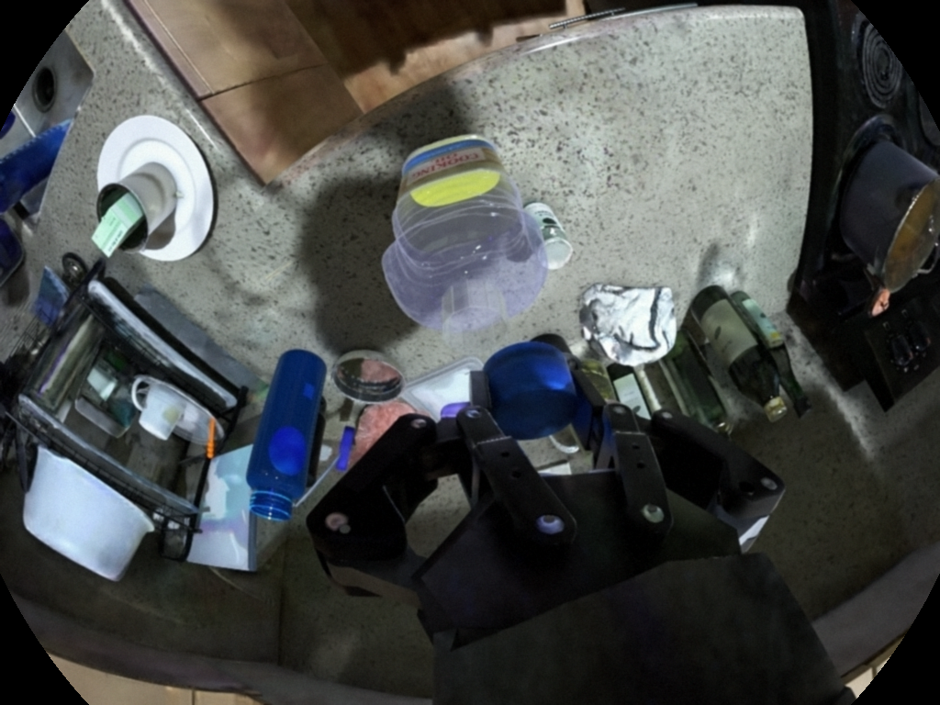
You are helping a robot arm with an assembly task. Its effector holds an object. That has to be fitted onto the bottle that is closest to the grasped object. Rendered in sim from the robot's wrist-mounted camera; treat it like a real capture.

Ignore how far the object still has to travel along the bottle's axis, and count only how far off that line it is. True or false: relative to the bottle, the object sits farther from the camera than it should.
True
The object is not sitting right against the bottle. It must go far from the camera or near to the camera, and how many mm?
Near to the camera, by 4 mm.
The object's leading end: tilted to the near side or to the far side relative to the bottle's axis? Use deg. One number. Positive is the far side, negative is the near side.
1
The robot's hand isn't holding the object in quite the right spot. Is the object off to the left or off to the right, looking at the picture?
It's off to the right.
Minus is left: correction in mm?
-21 mm
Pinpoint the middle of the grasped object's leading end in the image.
(524, 371)
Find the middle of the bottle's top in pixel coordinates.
(475, 331)
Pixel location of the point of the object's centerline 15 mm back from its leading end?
(529, 396)
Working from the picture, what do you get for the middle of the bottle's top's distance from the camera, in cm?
18.8 cm
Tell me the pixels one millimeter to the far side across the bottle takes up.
1.4
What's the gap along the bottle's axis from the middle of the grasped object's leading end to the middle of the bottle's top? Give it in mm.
28 mm
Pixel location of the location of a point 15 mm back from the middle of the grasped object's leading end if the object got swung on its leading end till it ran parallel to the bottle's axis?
(529, 396)
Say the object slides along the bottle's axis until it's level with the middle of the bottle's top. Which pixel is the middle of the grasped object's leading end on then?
(515, 330)
